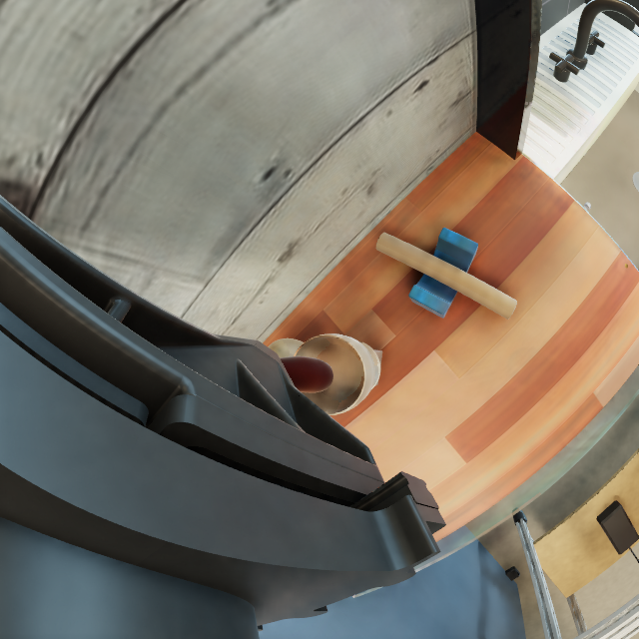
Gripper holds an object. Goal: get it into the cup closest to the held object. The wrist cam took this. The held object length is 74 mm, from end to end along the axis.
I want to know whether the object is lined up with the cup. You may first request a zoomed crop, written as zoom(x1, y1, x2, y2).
zoom(260, 290, 400, 430)
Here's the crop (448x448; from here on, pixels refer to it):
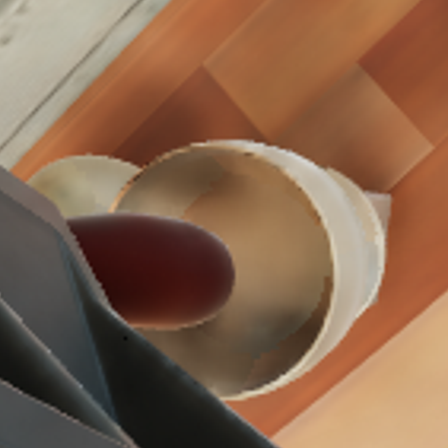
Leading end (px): [194, 276]
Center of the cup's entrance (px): [210, 273]
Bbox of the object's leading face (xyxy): [153, 228, 237, 324]
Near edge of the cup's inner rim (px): [328, 244]
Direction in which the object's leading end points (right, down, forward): [0.49, 0.20, 0.85]
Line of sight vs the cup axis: 21.8°
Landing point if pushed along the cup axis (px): [199, 275]

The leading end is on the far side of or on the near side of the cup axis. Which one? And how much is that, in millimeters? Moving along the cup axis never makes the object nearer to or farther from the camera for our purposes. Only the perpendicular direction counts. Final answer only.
Far side, 2 mm

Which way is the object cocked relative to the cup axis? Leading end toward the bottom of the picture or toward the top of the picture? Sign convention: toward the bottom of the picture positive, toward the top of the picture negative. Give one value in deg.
+9.5

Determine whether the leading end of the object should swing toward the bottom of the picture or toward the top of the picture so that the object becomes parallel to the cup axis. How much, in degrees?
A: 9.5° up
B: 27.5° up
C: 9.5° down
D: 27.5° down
A

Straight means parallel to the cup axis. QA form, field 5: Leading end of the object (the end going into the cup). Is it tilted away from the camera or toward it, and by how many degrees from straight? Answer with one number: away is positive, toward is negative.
-5.3°
